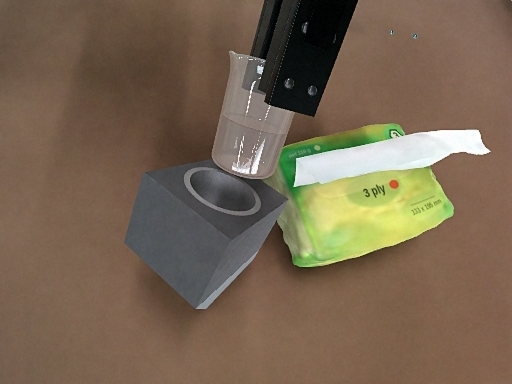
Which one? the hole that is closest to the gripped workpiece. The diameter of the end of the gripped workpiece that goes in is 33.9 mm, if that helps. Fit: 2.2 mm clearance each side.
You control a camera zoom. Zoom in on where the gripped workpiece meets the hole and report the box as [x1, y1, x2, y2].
[120, 70, 300, 250]
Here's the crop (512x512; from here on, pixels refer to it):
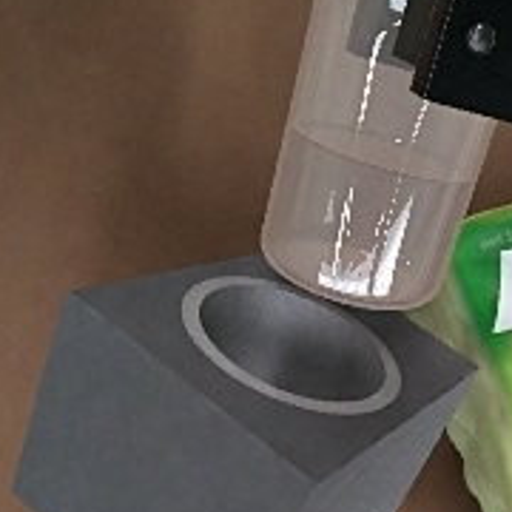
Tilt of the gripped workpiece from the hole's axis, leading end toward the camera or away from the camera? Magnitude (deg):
toward, 2 deg
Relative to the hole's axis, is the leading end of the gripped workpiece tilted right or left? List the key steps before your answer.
Leading end at (347, 275)
30 mm back along its center line: (393, 113)
If it were straight, that would be at (417, 124)
The difference has a component of 26.4 px left
At about 6.0 px/mm, that's 26.4 / 6.0 = 4.4 mm
Its rear end leans asin(4.4 / 30) = 8° that way, so its leading end points right
Answer: right
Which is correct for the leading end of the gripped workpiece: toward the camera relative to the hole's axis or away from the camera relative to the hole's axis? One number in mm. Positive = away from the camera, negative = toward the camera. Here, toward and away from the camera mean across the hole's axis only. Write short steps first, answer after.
Leading end at (347, 275), hole at (295, 339)
Gap along the axis ≈ 16.6 mm
Pushed straight in, it lands at (314, 348)
Its miss has a component of 0.7 px toward the camera
Scale that way ≈ 2.42 px/mm
Offset = 0.7 / 2.42 = 0.3 mm
Answer: -0.3
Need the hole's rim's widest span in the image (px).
200 px
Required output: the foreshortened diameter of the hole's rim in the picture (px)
93 px
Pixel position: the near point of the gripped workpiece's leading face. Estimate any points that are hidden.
(334, 306)
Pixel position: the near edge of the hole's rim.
(272, 386)
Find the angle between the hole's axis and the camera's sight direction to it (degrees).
62 deg
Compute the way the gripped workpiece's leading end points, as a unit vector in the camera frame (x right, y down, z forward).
[-0.28, 0.87, 0.41]
